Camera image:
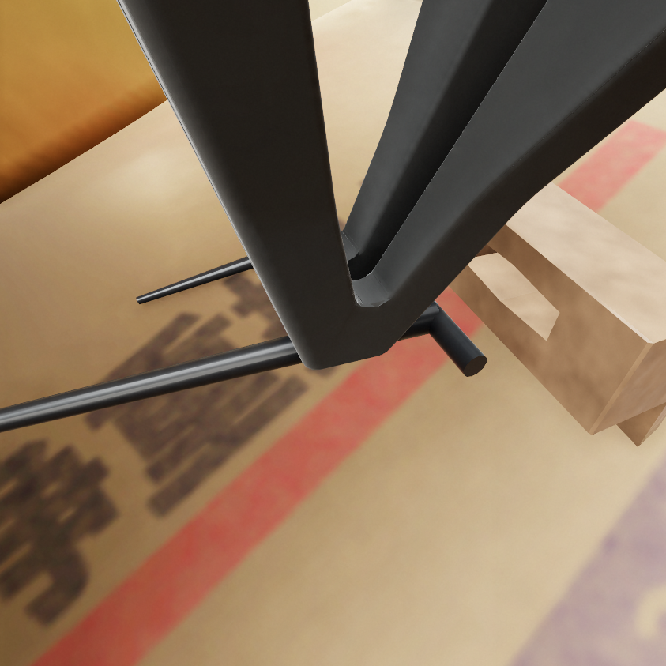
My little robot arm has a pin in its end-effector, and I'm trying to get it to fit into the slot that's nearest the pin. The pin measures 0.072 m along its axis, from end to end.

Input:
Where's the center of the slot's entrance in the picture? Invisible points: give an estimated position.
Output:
x=506, y=283

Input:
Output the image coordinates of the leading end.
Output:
x=442, y=313

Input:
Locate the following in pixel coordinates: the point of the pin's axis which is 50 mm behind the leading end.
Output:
x=150, y=384

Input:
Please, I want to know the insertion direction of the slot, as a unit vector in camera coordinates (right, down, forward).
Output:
[0.86, -0.27, 0.43]

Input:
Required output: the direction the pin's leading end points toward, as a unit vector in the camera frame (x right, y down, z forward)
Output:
[0.85, -0.27, 0.44]

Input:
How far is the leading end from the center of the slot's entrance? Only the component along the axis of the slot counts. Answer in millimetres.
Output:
23.1 mm

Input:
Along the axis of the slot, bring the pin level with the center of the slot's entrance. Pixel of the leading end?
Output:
x=535, y=290

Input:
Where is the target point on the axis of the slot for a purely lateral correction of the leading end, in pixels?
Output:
x=416, y=304

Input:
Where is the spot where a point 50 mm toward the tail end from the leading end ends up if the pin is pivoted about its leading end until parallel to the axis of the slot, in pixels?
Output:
x=151, y=386

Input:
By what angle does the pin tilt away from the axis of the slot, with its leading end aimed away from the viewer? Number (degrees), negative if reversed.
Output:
1

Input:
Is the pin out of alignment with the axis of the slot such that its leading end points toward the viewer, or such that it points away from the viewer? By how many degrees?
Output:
away, 1°

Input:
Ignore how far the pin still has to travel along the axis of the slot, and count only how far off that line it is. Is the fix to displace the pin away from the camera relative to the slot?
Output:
Yes

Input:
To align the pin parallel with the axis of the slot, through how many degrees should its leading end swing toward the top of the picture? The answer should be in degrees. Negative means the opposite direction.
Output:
0
